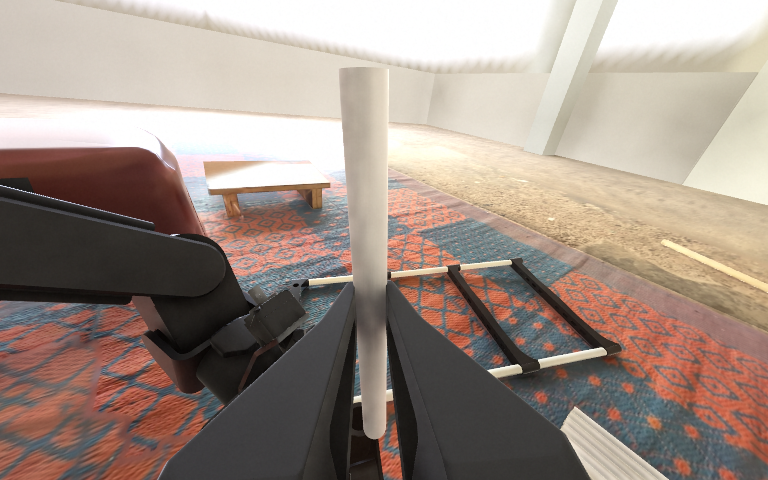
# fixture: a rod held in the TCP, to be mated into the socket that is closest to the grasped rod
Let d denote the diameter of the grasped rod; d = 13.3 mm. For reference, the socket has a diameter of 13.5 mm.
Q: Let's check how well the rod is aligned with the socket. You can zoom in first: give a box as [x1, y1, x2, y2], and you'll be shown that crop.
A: [330, 370, 430, 470]
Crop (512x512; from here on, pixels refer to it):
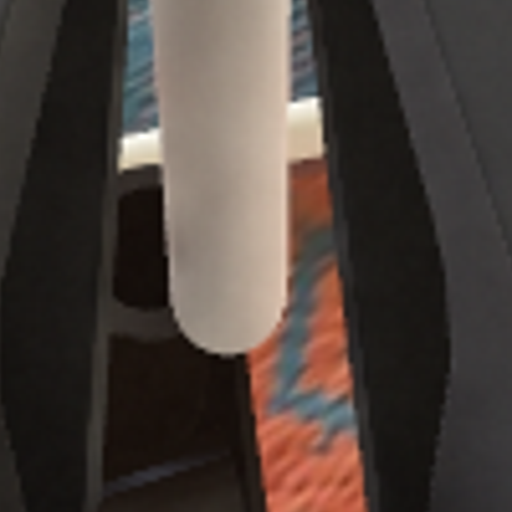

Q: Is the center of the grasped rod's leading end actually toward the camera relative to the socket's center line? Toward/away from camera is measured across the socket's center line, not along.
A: yes

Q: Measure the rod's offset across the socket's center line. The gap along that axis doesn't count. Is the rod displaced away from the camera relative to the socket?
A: No

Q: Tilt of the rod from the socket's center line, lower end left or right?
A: right

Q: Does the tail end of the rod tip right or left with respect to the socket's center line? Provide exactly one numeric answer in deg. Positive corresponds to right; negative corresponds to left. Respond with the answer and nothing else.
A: -6

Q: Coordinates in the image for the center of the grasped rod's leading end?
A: [229, 288]

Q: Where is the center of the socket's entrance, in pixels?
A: [149, 246]

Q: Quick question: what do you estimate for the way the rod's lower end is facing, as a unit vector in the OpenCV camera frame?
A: [0.00, 0.88, 0.48]

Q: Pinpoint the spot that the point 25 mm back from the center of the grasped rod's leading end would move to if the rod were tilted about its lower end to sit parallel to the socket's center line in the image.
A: [250, 165]

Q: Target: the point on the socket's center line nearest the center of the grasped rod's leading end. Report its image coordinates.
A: [151, 233]

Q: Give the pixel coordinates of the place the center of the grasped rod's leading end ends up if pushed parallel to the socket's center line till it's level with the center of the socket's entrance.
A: [226, 301]

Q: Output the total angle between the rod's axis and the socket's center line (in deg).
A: 6
